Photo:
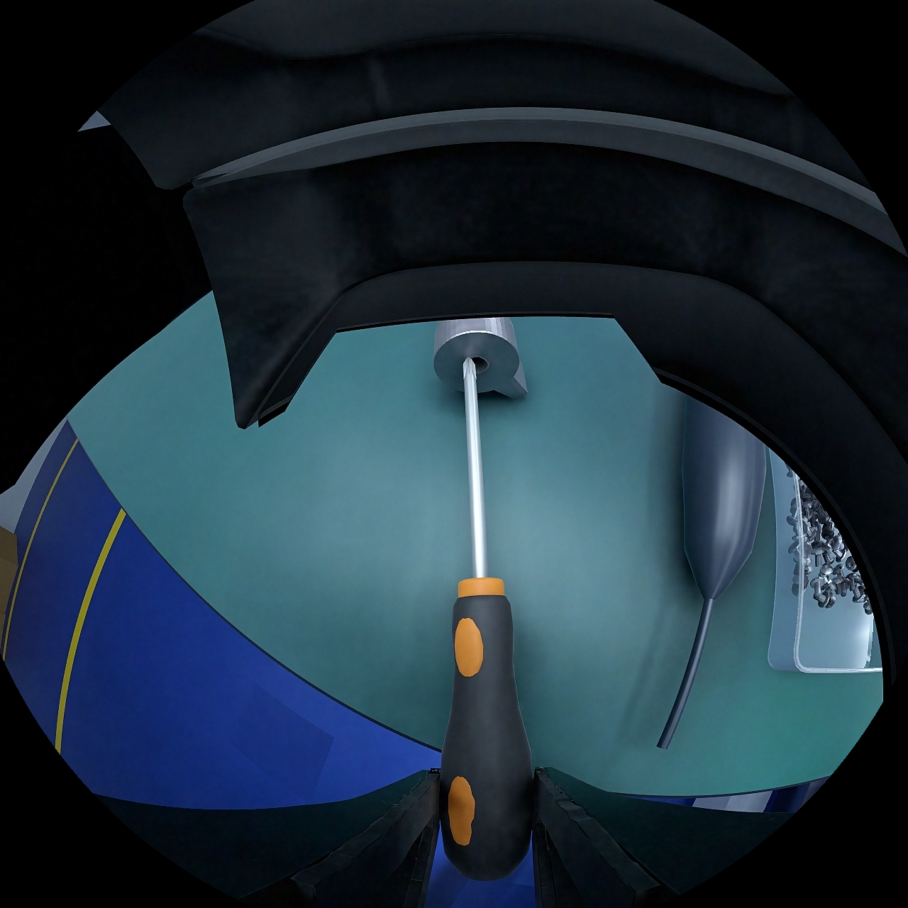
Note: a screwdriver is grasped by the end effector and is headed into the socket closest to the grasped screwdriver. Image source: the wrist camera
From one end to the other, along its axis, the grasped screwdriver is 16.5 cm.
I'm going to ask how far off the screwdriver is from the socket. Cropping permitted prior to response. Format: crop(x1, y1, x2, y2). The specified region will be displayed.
crop(420, 320, 530, 430)
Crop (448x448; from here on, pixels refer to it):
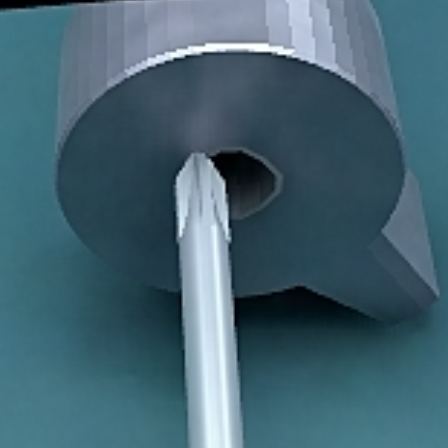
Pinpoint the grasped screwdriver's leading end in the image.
[197, 157]
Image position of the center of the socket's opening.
[230, 184]
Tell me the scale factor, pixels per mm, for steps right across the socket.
10.7
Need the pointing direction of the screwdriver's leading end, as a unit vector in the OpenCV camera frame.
[-0.02, -0.85, 0.52]
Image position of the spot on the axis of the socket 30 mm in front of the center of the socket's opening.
[246, 444]
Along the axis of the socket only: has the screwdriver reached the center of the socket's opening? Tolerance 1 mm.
yes
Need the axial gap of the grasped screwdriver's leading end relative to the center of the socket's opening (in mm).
0 mm
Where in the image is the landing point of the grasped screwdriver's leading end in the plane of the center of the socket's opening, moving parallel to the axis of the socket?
[197, 154]
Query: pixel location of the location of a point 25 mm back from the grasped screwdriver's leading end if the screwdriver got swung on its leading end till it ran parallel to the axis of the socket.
[207, 370]
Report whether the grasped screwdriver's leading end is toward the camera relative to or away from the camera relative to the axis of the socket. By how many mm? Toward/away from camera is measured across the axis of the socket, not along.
toward, 4 mm
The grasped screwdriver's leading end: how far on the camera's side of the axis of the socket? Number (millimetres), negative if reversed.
4
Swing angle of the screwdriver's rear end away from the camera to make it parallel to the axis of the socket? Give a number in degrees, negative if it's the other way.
0.6
